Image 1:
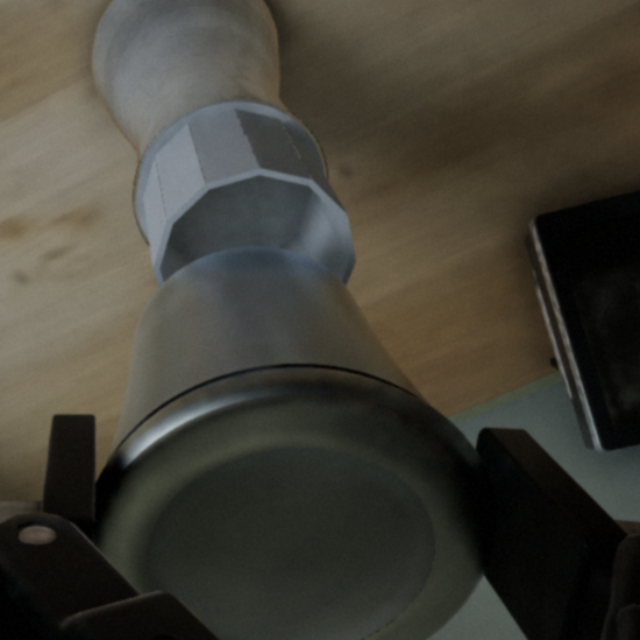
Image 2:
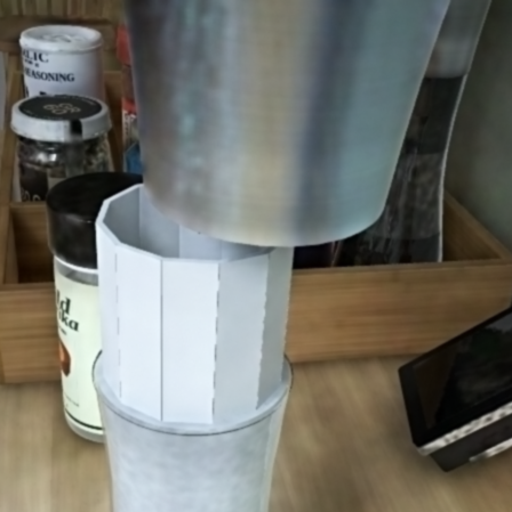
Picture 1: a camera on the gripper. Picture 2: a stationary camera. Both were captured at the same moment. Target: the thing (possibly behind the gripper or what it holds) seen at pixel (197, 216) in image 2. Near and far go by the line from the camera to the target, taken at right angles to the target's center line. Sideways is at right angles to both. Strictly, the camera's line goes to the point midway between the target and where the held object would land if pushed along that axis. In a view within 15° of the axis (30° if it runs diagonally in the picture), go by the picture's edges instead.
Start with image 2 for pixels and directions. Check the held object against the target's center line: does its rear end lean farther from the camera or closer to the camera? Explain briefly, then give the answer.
If it were straight, the held object would be seen about 67° from end-on
It's seen about 65° from end-on
Its rear end leans 67 - 65 = 2° closer to the camera, so its leading end points farther from the camera
So: closer
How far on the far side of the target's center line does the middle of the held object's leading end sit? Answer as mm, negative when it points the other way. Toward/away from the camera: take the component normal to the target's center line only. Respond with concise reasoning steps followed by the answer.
Image 2: leading end at (264, 187), target at (197, 216)
Image 1: leading end at (247, 348), target at (254, 265)
Let g be the gap along the axis, d the offset away from image 2's camera, and s the offset to the right in image 2
s ≈ 13.4 mm
In image 2 it looks 6.0 mm out along the axis: 0.91 g + 0.42 d - 0.02 s = 6.0
In image 1 it looks -7.0 mm across the axis (right is positive): 1.0 d - 0.07 s = -7.0
Solving: g = 9.7 mm, d = -6.1 mm
So: -6.1
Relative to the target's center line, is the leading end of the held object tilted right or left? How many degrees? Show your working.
Leading end at (264, 187)
30 mm back along its center line: (278, 33)
If it were straight, that would be at (275, 31)
The difference has a component of 2.6 px right
At about 5.61 px/mm, that's 2.6 / 5.61 = 0.5 mm
Its rear end leans asin(0.5 / 30) = 1° that way, so its leading end points left
So: left, 1°
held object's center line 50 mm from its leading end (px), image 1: (277, 505)
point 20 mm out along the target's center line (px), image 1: (270, 310)
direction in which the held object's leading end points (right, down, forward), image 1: [0.04, -0.55, 0.84]
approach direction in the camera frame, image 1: [0.00, -0.52, 0.85]
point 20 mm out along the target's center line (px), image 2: (199, 123)
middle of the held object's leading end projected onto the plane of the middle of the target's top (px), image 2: (261, 231)
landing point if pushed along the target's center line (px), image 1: (240, 326)
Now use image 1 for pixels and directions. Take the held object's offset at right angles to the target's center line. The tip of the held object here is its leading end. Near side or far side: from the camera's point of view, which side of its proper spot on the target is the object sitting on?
Far side
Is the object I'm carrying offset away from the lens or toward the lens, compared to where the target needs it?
It's offset away from the lens.
